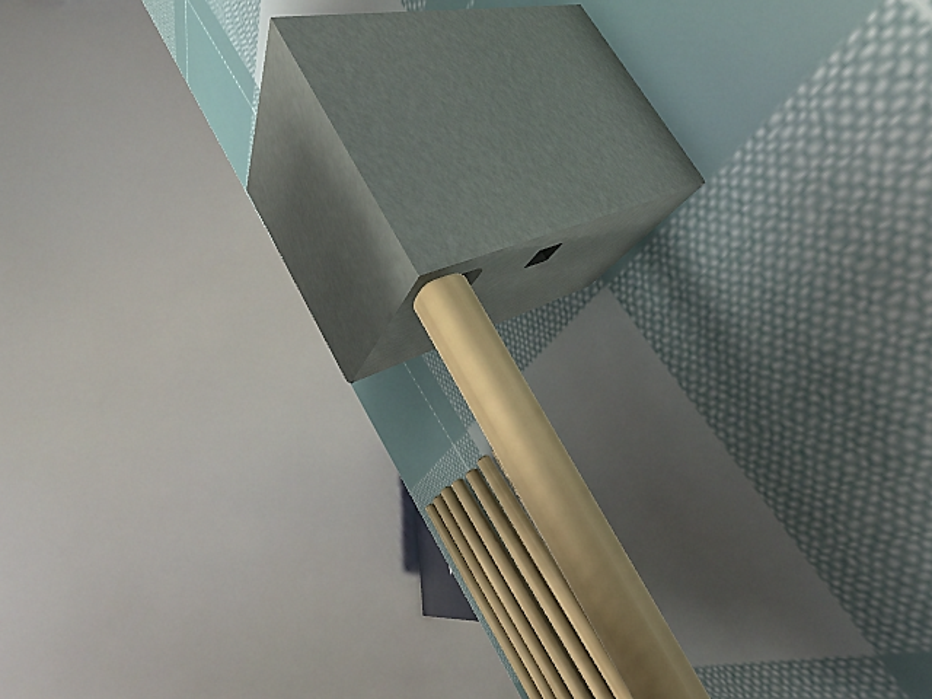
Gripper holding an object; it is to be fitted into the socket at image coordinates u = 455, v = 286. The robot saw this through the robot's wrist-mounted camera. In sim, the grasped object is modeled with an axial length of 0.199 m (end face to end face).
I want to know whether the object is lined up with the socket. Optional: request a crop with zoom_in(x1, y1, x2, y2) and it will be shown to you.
zoom_in(250, 110, 630, 490)
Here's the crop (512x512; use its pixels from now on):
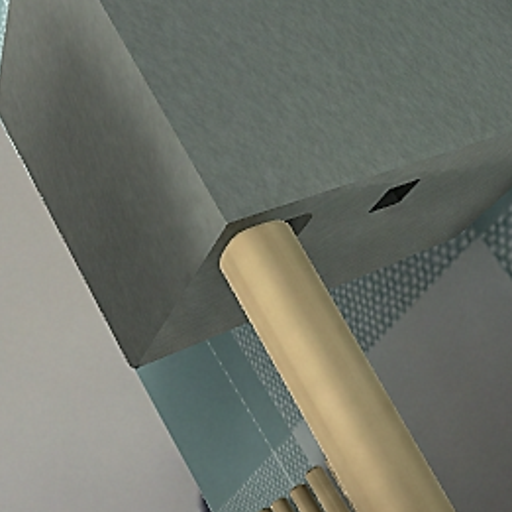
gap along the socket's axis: 1.4 mm
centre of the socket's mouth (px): (276, 237)
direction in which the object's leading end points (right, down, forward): [-0.48, -0.85, 0.20]
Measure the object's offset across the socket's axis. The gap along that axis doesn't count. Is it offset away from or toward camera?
Toward
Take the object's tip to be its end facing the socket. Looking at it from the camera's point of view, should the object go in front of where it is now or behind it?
behind
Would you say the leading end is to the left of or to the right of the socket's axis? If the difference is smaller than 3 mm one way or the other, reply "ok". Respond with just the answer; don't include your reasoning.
ok
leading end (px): (250, 239)
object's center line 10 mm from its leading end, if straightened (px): (311, 344)
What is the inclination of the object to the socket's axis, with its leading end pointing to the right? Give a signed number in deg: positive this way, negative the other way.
0
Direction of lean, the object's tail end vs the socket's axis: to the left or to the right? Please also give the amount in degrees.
0°
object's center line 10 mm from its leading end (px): (310, 344)
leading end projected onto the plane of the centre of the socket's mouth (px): (242, 225)
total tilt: 1°
